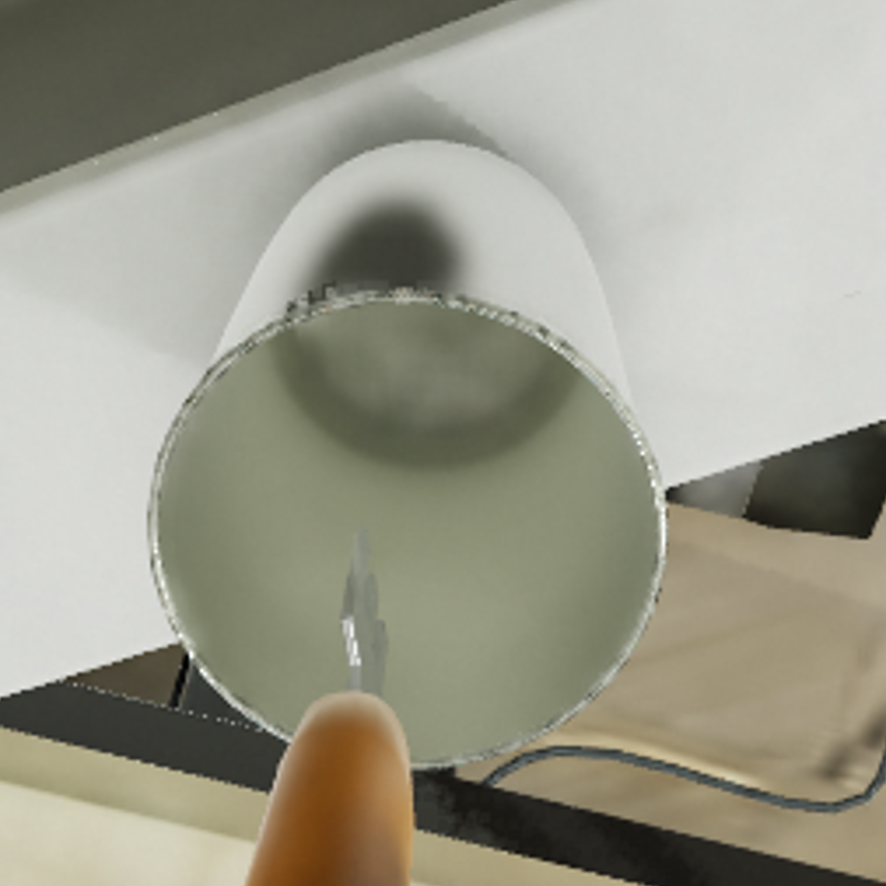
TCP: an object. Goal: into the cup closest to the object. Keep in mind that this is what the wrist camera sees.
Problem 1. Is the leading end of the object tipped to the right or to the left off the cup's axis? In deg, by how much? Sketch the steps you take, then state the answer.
Leading end at (372, 584)
50 mm back along its center line: (336, 806)
If it were straight, that would be at (344, 811)
The difference has a component of 8.8 px to the left
At about 10.44 px/mm, that's 8.8 / 10.44 = 0.8 mm
Its tail end leans asin(0.8 / 50) = 1° that way, so its leading end points to the right
Answer: 1 degree right
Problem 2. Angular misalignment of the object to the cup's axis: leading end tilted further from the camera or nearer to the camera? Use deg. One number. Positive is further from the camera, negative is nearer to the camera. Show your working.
Leading end at (372, 584)
50 mm back along its center line: (336, 806)
If it were straight, that would be at (344, 811)
The difference has a component of 3.4 px nearer to the camera
At about 8.85 px/mm, that's 3.4 / 8.85 = 0.4 mm
Its tail end leans asin(0.4 / 50) = 0° that way
Answer: 0
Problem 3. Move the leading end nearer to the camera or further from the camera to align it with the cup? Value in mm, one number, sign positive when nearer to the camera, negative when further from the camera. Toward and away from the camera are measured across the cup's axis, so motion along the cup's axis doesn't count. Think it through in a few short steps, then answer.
Leading end at (372, 584), cup at (405, 547)
Gap along the axis ≈ 22.2 mm
Pushed straight in, it lands at (382, 508)
Its miss has a component of 36.3 px nearer to the camera
Scale that way ≈ 7.28 px/mm
Offset = 36.3 / 7.28 = 5.0 mm
Answer: -5.0
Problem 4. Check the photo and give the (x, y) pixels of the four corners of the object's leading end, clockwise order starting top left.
(355, 525), (366, 523), (389, 642), (379, 643)
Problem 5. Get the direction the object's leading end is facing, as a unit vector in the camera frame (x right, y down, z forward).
[0.07, -0.51, 0.85]
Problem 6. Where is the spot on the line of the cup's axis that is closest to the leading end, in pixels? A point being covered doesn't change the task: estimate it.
(398, 626)
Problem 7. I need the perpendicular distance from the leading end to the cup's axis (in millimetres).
6.1
